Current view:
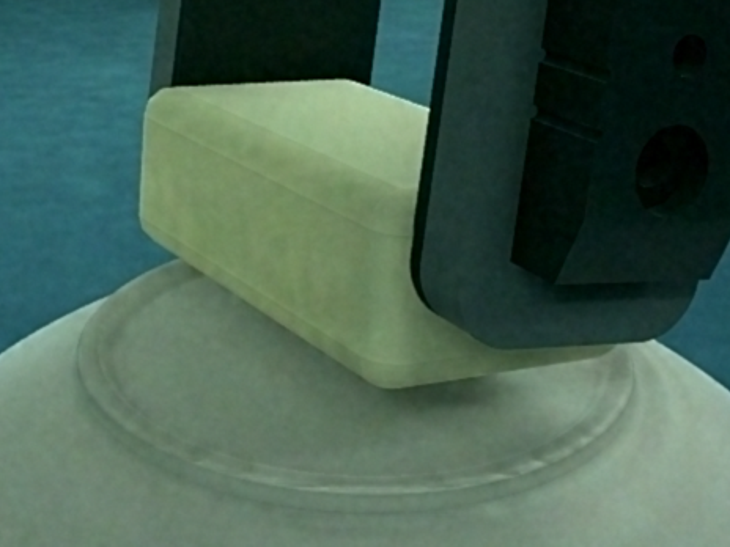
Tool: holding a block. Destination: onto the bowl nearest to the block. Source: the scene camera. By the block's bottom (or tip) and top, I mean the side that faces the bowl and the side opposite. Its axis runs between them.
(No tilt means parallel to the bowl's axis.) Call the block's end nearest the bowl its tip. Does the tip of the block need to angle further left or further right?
Further right
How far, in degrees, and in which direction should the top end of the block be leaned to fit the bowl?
3° to the left
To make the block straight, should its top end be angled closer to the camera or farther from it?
It should be angled closer to the camera.
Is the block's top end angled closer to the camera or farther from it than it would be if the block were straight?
It's angled farther from the camera.
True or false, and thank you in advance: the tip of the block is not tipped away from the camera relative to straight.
True
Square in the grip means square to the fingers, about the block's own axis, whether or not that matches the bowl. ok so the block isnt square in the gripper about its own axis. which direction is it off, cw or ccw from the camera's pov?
ccw
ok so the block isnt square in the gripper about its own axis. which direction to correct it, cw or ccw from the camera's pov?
cw
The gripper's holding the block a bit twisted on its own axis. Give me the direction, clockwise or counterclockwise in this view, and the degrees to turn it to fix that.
Clockwise, 3°
